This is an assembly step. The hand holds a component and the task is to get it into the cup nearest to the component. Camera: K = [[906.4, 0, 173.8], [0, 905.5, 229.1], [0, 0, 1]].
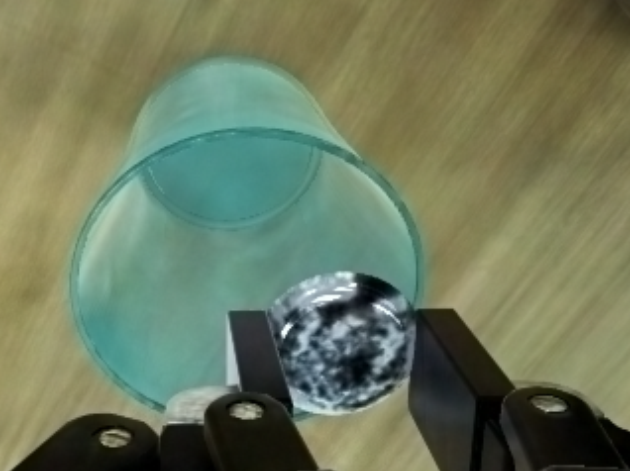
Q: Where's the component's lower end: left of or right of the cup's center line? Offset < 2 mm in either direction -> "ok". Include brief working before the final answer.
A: Leading end at [338, 345], cup at [246, 293]
Gap along the axis ≈ 30.0 mm
Pushed straight in, it lands at [316, 263]
Its miss has a component of 74.3 px right
Scale that way ≈ 4.59 px/mm
Offset = 74.3 / 4.59 = 16.2 mm
Answer: right

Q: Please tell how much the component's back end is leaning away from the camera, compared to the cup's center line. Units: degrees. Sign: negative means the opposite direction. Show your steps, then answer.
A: If it were straight, the component would be seen about 37° from end-on
It's seen about 34° from end-on
Its back end leans 37 - 34 = 3° towards the camera, so its leading end points away from the camera
Answer: -3

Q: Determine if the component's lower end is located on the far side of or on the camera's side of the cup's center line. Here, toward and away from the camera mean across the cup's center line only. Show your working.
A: Leading end at [338, 345], cup at [246, 293]
Gap along the axis ≈ 30.0 mm
Pushed straight in, it lands at [316, 263]
Its miss has a component of 17.8 px towards the camera
Scale that way ≈ 3.85 px/mm
Offset = 17.8 / 3.85 = 4.6 mm
Answer: camera's side

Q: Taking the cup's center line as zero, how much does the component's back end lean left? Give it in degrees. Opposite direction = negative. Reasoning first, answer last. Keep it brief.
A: Leading end at [338, 345]
10 mm back along its center line: [347, 375]
If it were straight, that would be at [346, 379]
The difference has a component of 1.3 px right
At about 5.68 px/mm, that's 1.3 / 5.68 = 0.2 mm
Its back end leans asin(0.2 / 10) = 1° that way, so its leading end points left
Answer: -1
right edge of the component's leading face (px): [421, 330]
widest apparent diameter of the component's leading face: 168 px
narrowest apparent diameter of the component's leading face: 140 px
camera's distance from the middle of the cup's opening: 20.2 cm
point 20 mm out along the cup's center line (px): [253, 347]
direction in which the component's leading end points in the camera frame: [0.00, -0.42, 0.91]
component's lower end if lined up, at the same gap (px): [257, 379]
